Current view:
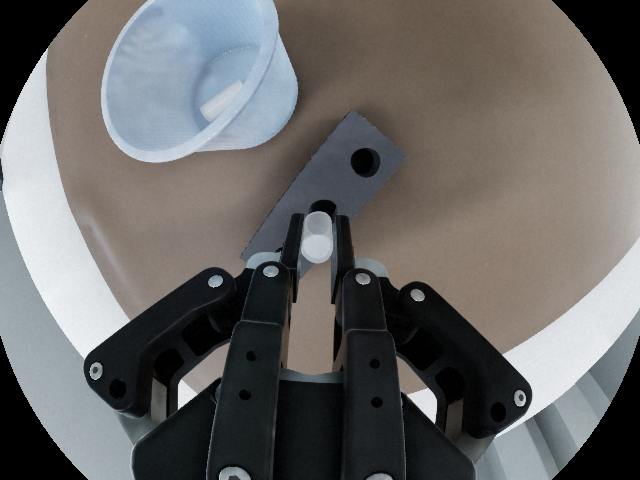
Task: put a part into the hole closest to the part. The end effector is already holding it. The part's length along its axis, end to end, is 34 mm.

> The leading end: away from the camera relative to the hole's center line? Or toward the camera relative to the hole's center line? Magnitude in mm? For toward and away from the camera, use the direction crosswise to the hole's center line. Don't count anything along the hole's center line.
away, 4.1 mm
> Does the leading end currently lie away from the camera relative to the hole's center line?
yes
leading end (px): [318, 224]
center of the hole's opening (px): [323, 213]
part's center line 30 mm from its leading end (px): [317, 244]
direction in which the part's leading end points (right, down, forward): [0.01, -0.38, 0.93]
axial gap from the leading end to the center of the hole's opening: 9.7 mm
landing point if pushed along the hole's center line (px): [318, 219]
